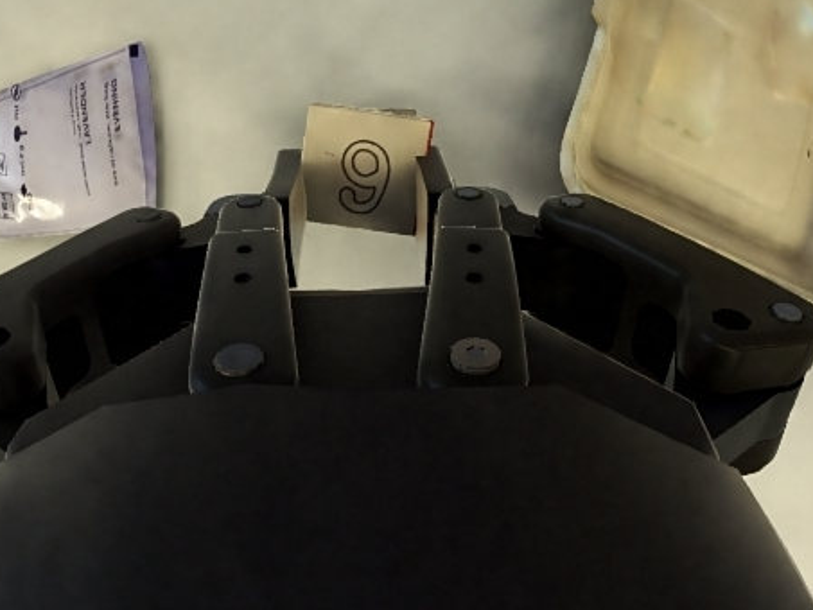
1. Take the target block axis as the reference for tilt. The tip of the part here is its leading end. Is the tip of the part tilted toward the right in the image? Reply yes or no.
no
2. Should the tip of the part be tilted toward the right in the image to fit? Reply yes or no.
yes
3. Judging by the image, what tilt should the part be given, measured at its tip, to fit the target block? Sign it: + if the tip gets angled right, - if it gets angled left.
2°
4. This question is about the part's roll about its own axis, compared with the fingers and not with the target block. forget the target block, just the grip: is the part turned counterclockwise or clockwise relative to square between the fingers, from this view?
clockwise
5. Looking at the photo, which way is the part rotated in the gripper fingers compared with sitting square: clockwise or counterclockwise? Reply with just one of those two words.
clockwise
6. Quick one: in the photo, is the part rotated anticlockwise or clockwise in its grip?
It's rotated clockwise in its grip.
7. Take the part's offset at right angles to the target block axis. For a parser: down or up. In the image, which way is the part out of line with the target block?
down
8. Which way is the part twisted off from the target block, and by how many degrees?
Clockwise, 6°
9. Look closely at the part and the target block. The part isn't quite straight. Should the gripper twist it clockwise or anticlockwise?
anticlockwise
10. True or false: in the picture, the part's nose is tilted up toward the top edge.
True
